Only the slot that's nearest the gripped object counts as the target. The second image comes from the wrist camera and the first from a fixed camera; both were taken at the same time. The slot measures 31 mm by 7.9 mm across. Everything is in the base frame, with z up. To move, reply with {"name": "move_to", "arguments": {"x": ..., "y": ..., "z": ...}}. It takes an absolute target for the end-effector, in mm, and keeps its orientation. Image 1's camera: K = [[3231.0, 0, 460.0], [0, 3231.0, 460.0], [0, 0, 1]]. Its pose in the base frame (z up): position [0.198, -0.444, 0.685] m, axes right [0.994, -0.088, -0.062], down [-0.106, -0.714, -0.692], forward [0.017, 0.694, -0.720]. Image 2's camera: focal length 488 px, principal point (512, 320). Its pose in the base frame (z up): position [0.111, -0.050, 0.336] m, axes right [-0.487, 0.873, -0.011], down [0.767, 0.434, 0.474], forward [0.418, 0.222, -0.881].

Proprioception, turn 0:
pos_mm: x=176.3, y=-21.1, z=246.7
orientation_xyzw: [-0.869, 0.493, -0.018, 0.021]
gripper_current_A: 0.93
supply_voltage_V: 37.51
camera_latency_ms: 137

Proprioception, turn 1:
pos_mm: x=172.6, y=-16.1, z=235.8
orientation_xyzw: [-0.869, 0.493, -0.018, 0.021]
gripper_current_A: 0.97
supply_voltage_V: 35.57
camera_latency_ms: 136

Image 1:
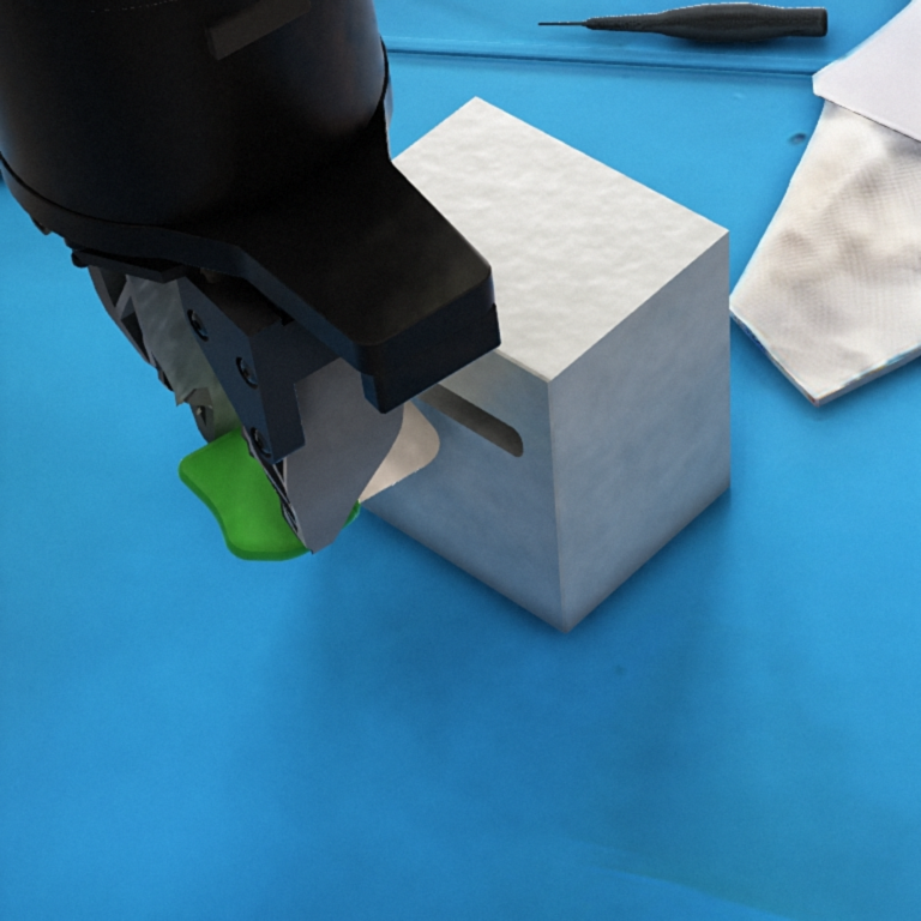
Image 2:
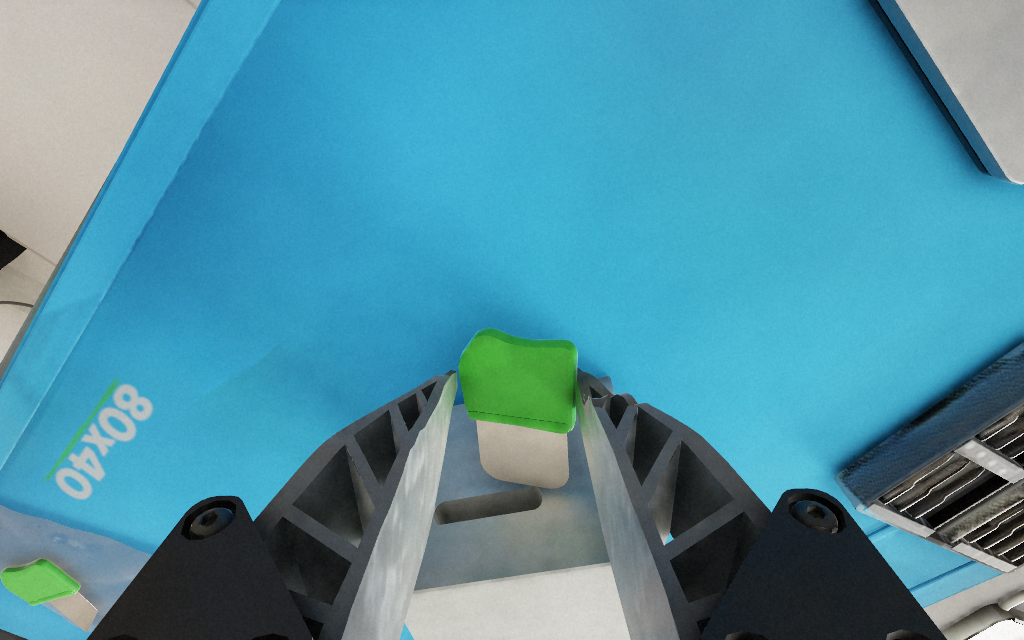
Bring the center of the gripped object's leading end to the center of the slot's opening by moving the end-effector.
{"name": "move_to", "arguments": {"x": 181.9, "y": -22.8, "z": 239.0}}
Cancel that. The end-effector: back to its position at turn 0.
{"name": "move_to", "arguments": {"x": 176.3, "y": -21.1, "z": 246.7}}
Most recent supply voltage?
35.57 V
